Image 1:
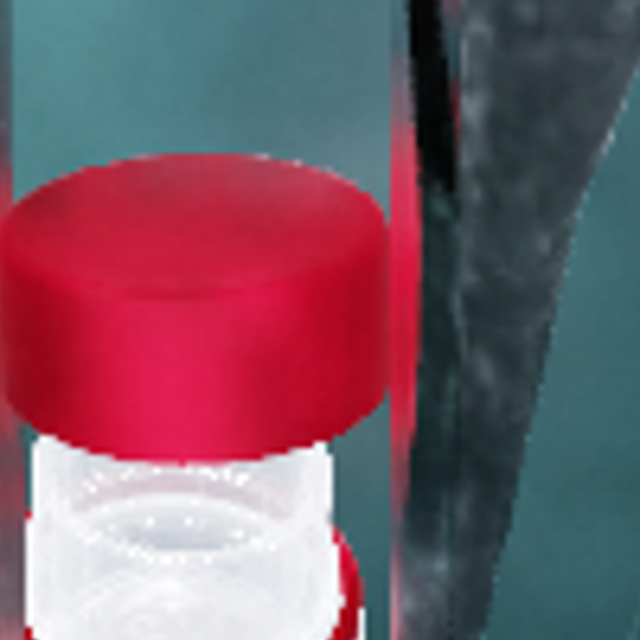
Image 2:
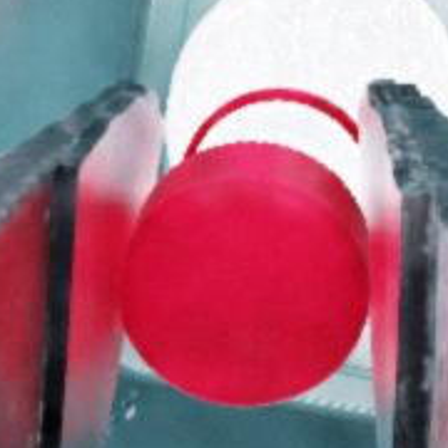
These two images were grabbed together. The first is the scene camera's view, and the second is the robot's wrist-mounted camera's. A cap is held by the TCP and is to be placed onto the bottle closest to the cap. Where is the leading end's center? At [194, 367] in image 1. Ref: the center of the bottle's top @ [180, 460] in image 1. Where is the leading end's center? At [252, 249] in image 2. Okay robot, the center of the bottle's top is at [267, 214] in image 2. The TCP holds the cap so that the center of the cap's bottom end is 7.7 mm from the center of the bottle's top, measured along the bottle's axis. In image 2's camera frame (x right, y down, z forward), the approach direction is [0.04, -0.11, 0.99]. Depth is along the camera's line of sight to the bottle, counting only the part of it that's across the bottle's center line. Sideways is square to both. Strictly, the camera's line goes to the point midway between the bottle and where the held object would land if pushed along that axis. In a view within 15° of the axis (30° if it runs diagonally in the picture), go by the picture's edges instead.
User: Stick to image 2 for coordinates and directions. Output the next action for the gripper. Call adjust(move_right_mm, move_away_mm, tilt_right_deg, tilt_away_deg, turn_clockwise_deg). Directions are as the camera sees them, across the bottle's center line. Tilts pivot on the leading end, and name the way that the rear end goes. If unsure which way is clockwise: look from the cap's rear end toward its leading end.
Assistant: adjust(-0.3, -2.7, -7, -6, 0)
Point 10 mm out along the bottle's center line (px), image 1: [183, 362]
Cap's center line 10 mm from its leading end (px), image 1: [190, 254]
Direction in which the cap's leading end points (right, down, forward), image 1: [0.06, 0.93, 0.37]
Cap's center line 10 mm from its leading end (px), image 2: [245, 287]
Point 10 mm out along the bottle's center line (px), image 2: [256, 236]
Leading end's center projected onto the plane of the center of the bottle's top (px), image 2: [261, 231]
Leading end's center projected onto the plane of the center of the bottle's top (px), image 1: [192, 441]
